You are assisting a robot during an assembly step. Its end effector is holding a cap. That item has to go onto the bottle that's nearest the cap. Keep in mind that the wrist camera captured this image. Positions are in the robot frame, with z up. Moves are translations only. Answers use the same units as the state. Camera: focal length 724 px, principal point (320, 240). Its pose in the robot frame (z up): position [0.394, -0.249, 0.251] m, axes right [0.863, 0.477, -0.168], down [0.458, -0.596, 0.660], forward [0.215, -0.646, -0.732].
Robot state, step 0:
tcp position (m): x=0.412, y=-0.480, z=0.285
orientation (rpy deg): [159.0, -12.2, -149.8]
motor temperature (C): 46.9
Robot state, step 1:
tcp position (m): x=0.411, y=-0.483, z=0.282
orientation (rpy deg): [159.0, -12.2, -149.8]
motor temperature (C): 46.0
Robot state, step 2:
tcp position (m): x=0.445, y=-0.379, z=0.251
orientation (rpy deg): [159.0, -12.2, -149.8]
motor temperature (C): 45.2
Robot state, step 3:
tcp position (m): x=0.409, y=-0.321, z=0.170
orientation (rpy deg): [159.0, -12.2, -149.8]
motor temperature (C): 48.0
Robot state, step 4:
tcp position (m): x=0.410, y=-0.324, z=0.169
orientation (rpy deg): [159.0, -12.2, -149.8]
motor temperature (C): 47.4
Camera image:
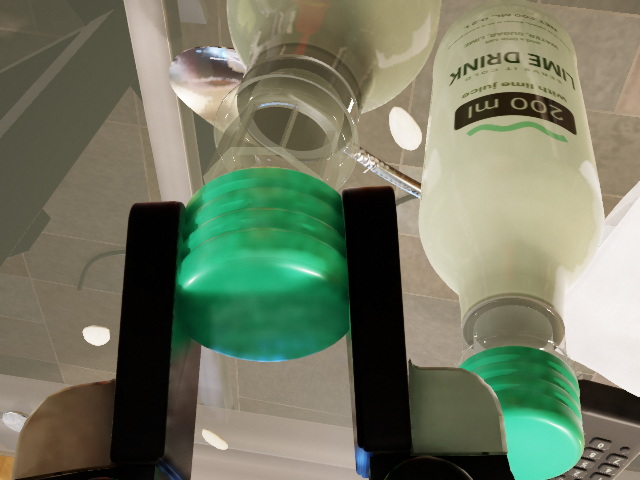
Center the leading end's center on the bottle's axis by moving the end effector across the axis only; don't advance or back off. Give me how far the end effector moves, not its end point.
x=-0.002, y=-0.001, z=0.000
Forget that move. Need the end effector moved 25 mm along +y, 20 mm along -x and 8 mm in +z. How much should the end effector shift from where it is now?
x=-0.020, y=0.025, z=0.008
